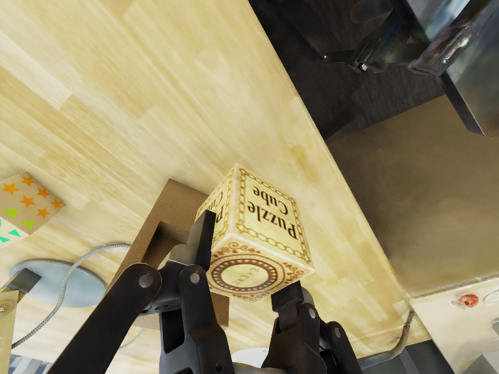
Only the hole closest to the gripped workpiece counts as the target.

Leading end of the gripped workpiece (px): (223, 253)
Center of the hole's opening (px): (182, 257)
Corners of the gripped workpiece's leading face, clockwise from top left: (197, 209), (252, 235), (254, 304), (177, 281)
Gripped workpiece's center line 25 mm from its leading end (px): (242, 237)
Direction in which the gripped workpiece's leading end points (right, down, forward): [-0.59, 0.62, 0.51]
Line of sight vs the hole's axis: 37 degrees
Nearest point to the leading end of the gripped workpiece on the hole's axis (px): (200, 229)
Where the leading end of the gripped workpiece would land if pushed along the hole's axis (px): (202, 279)
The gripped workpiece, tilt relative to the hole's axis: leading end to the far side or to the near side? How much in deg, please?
3 degrees to the far side
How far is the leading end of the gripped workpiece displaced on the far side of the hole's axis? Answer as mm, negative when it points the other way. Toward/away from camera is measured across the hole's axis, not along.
-5.9
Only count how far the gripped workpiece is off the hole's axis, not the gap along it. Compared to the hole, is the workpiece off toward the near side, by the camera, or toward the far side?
Toward the near side, 5.9 mm.
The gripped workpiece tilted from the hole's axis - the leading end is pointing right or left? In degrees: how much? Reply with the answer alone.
7 degrees left
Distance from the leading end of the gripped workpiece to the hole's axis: 26.4 mm
